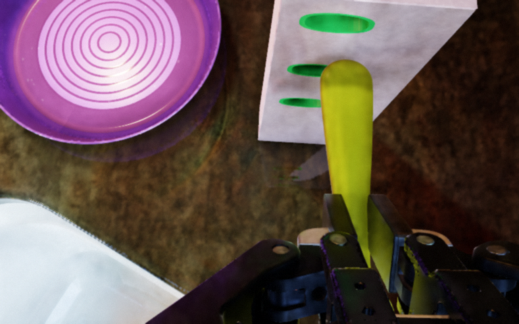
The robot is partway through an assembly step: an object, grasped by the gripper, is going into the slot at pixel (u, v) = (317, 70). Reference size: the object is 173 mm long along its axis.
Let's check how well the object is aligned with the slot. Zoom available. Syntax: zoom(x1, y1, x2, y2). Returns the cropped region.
zoom(200, 0, 500, 300)
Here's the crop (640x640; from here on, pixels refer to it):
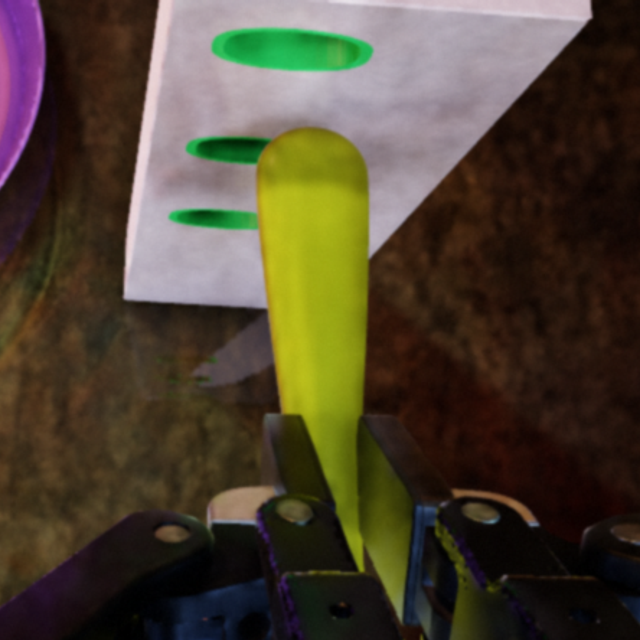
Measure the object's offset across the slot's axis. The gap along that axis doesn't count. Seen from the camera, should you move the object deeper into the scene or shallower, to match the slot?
Deeper
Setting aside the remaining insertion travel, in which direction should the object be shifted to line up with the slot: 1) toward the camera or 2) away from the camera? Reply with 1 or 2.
2
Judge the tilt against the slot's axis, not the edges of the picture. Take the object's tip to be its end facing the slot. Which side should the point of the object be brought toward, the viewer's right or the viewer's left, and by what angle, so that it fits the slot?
The viewer's right, 2°
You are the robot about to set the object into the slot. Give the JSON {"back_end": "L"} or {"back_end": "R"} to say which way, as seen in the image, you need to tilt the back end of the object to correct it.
{"back_end": "L"}
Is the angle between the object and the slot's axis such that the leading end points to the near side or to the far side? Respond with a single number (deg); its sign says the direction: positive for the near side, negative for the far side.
7
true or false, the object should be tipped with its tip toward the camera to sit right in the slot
false
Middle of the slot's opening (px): [250, 151]
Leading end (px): [309, 128]
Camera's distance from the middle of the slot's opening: 20.7 cm
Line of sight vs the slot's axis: 63°
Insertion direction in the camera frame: [0.05, -0.97, 0.25]
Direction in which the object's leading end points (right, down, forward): [-0.01, -0.99, 0.14]
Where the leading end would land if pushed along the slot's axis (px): [309, 110]
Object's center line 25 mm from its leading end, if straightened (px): [310, 241]
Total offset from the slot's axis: 21 mm
